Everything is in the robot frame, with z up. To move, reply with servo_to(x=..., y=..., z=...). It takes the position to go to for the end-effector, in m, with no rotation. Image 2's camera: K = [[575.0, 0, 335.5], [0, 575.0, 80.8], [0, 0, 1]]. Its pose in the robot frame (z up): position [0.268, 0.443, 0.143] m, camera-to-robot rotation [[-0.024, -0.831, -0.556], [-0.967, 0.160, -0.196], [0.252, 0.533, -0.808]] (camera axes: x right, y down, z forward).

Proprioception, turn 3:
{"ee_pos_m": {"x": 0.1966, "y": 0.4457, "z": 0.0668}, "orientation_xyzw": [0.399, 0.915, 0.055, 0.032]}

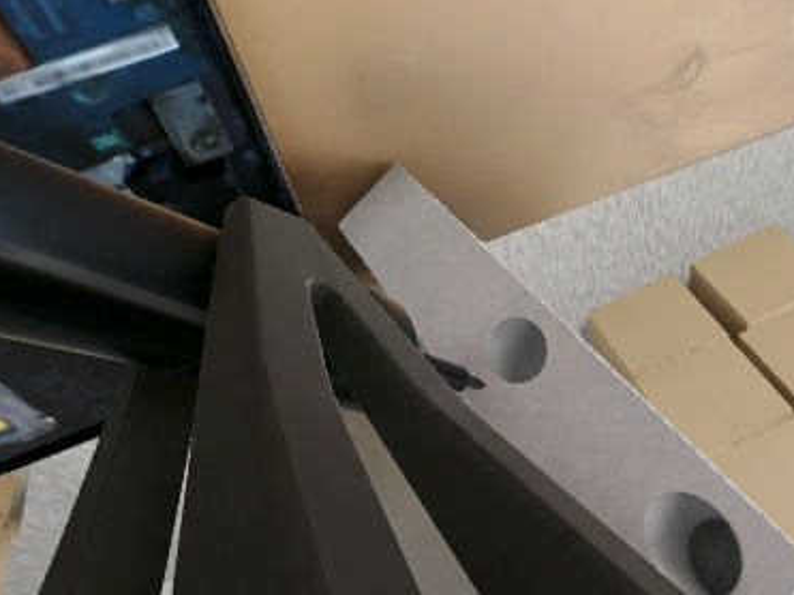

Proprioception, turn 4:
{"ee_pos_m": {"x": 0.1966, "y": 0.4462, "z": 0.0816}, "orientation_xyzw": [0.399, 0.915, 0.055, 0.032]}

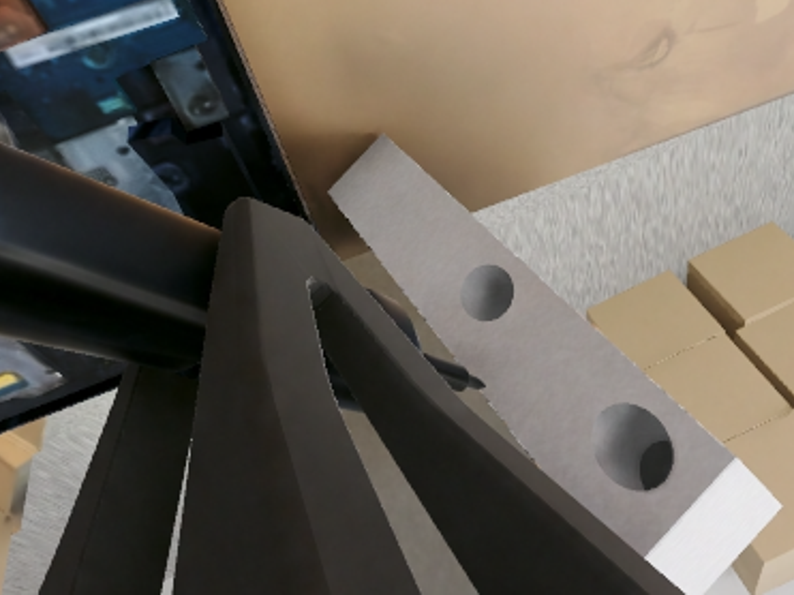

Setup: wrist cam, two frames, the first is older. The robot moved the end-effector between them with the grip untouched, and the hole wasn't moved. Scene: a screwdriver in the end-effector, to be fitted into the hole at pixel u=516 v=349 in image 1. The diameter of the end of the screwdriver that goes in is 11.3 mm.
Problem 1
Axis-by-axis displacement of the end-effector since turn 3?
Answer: {"x": 0.0000, "y": 0.0005, "z": 0.0148}

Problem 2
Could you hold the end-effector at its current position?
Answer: servo_to(x=0.1966, y=0.4462, z=0.0816)
